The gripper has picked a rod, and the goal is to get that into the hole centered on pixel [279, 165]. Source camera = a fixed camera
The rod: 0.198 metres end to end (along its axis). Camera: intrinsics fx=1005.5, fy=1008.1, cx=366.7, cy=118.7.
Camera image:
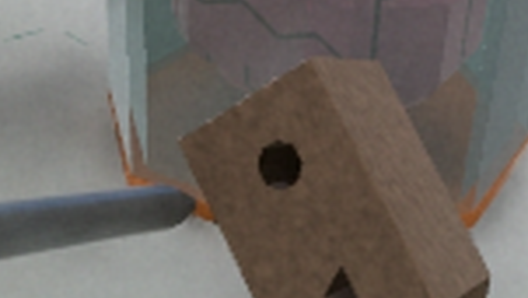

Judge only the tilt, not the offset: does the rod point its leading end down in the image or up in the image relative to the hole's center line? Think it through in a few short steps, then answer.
Leading end at (191, 203)
30 mm back along its center line: (59, 222)
If it were straight, that would be at (53, 232)
The difference has a component of 8.3 px up in the image
At about 8.74 px/mm, that's 8.3 / 8.74 = 0.9 mm
Its rear end leans asin(0.9 / 30) = 2° that way, so its leading end points down in the image
Answer: down

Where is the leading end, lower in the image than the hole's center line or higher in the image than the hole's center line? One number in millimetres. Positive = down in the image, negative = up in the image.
3.1

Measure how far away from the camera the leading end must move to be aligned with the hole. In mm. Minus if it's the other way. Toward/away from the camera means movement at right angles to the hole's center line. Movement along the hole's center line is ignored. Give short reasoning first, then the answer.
Leading end at (191, 203), hole at (279, 165)
Gap along the axis ≈ 8.6 mm
Pushed straight in, it lands at (221, 197)
Its miss has a component of 62.7 px farther from the camera
Scale that way ≈ 5.95 px/mm
Offset = 62.7 / 5.95 = 10.5 mm
Answer: -10.5

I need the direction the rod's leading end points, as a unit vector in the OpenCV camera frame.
[0.34, 0.00, 0.94]

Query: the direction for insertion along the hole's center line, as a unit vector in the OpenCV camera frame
[0.37, -0.03, 0.93]
